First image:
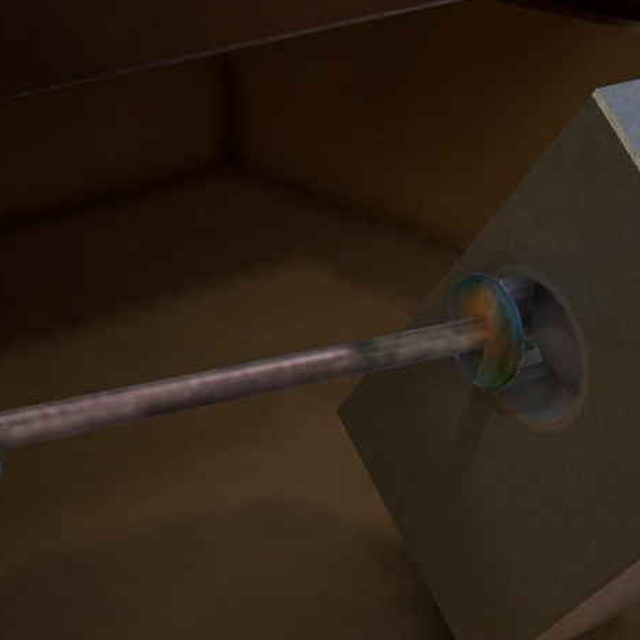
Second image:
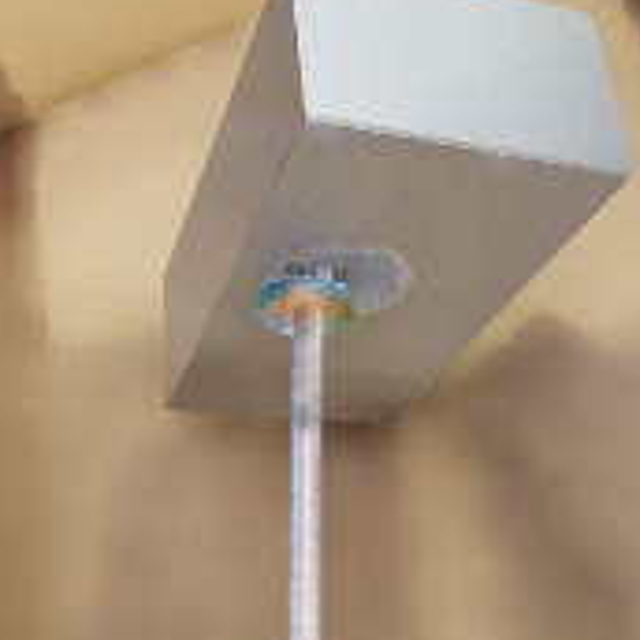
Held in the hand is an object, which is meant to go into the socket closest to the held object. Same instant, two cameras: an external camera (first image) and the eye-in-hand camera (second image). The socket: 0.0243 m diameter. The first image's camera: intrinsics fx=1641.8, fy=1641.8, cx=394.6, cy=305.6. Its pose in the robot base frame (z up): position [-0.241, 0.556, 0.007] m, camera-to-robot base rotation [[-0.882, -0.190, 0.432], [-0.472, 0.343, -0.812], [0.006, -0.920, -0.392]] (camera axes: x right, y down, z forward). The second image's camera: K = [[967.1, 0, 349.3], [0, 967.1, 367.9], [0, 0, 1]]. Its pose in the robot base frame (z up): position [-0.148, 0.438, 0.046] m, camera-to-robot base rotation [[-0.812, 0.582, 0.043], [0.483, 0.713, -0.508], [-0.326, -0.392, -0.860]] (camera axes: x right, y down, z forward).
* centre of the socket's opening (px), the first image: (528, 348)
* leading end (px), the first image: (489, 331)
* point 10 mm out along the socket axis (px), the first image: (480, 364)
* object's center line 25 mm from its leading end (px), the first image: (357, 358)
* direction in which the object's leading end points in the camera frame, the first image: [0.84, -0.16, 0.53]
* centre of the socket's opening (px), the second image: (338, 284)
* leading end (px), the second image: (307, 303)
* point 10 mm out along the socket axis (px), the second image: (343, 331)
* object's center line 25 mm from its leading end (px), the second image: (306, 426)
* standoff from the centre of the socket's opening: 3.5 mm
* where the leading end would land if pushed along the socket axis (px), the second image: (305, 286)
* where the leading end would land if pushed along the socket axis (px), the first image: (505, 325)
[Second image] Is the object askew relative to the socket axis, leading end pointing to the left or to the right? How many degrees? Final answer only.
5° right
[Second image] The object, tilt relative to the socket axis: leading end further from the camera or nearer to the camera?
further
